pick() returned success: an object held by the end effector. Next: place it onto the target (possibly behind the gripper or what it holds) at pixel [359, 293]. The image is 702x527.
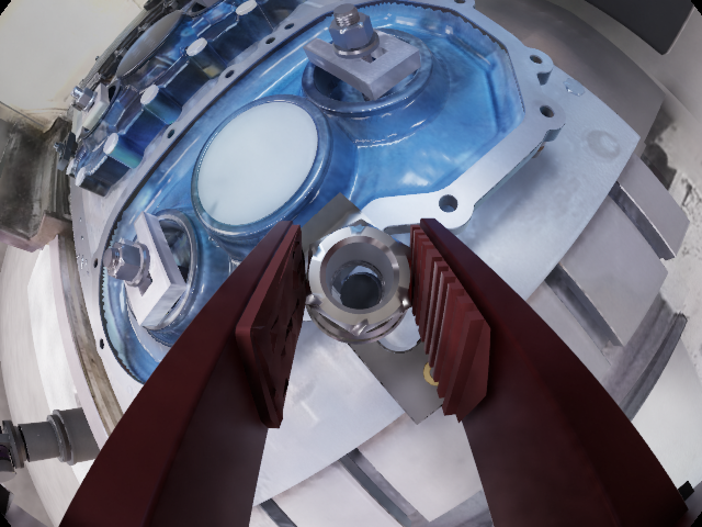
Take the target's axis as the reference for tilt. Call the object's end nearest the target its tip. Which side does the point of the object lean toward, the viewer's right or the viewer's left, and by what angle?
The viewer's left, 15°

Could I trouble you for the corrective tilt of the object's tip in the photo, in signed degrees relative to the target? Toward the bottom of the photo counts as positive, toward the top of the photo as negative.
-2°

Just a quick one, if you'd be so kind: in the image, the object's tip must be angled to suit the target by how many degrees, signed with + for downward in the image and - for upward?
-2°
